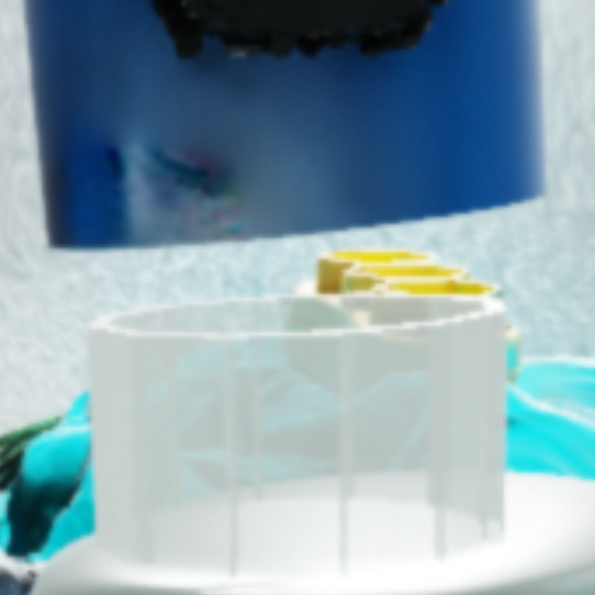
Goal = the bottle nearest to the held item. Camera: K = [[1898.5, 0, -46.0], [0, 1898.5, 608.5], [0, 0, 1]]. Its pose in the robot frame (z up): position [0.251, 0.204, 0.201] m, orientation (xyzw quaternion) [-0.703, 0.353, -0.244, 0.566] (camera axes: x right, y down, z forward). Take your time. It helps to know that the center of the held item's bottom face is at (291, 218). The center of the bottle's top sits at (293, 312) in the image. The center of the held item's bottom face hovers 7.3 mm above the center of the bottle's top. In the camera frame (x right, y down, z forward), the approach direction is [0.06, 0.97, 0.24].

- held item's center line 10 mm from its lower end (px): (281, 85)
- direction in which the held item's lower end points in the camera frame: [0.12, 0.96, 0.24]
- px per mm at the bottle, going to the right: 12.9
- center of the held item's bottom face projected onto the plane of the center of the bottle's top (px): (292, 312)

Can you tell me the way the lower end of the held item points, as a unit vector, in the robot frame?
[0.04, -0.04, -1.00]

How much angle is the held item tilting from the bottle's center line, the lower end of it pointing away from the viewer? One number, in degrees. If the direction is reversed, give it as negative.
0.9

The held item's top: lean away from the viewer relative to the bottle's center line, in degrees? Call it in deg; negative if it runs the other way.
-0.9

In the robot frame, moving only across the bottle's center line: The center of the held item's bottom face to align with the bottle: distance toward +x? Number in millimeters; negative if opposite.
-0.1

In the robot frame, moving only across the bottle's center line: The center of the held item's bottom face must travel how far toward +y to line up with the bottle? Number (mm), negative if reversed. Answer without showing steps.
-0.2

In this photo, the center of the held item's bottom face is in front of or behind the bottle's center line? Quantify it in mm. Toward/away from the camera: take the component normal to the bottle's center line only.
Can't tell exactly from this view: somewhere between 7.0 mm in front and 5.0 mm behind. I'd look again from closer, or from another side.

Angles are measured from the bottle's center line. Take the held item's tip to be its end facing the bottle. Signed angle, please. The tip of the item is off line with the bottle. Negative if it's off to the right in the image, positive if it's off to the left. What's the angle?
-3.3°

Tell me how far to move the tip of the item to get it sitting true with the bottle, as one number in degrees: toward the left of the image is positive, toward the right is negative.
3.3°

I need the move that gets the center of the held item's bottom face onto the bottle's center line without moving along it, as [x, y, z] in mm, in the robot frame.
[-0.1, -0.2, 0.0]
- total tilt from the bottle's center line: 3.4°
